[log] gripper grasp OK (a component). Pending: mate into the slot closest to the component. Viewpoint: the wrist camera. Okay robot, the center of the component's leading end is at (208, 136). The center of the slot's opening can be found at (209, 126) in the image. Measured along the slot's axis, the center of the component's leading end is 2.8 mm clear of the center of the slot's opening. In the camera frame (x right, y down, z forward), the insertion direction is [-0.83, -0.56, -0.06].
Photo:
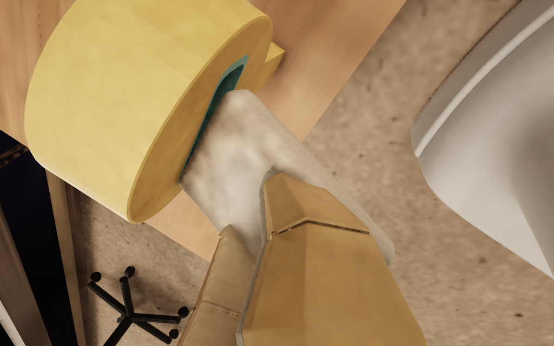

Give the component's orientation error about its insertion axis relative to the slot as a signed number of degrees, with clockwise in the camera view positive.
5°
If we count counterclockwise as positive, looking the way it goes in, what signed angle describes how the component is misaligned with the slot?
-5°
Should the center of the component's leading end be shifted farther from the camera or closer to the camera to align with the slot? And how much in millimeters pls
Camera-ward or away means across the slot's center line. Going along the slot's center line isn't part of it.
Can't tell exactly from this view: somewhere between 4 mm closer and 7 mm farther. I'd look again from closer, or from another side.
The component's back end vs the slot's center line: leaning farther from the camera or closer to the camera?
closer
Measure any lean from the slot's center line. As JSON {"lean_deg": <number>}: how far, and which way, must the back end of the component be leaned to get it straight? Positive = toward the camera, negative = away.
{"lean_deg": -15}
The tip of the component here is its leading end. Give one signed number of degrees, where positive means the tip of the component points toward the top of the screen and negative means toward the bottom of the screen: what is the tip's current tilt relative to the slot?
12
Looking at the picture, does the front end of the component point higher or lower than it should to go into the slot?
higher
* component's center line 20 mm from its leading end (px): (231, 162)
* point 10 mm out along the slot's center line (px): (224, 136)
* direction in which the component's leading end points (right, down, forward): [-0.67, -0.71, 0.21]
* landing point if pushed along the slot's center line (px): (204, 134)
